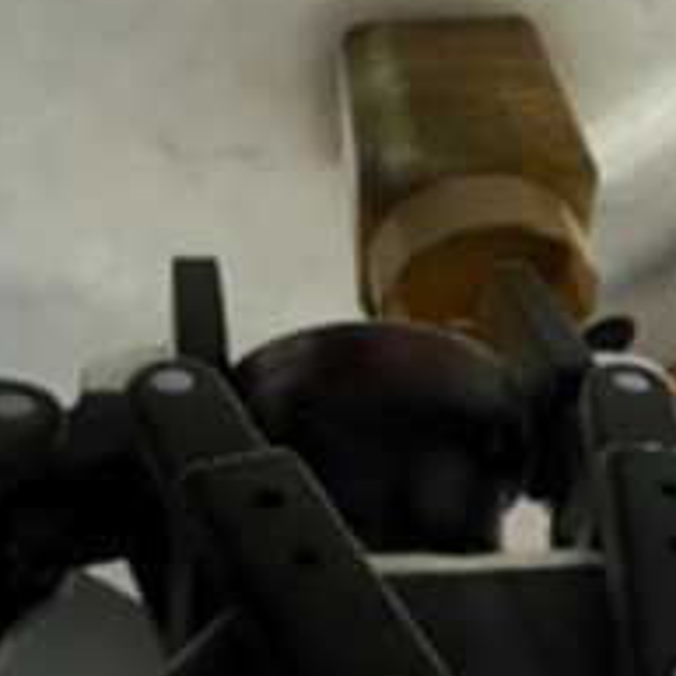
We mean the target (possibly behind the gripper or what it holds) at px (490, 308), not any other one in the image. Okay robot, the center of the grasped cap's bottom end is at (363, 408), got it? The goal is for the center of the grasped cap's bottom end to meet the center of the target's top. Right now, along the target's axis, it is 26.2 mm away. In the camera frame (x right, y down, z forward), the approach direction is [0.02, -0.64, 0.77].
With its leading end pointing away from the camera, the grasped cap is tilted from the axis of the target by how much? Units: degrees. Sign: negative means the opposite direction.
-3

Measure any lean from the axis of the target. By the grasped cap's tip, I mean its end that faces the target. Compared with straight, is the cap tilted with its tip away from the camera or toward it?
It's tilted with its tip toward the camera.

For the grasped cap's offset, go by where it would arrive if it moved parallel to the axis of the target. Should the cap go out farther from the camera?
Yes

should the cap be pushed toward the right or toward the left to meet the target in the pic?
toward the right

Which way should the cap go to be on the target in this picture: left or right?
right

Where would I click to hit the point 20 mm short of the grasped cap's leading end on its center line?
(368, 526)

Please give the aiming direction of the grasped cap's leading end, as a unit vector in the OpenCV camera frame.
[0.07, -0.69, 0.72]

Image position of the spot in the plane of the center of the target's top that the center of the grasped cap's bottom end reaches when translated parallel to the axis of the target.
(347, 286)

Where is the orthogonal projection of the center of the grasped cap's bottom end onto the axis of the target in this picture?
(520, 427)

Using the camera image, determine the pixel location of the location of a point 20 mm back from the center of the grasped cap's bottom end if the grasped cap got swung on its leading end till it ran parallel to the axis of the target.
(376, 520)

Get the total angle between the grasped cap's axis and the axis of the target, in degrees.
5 deg
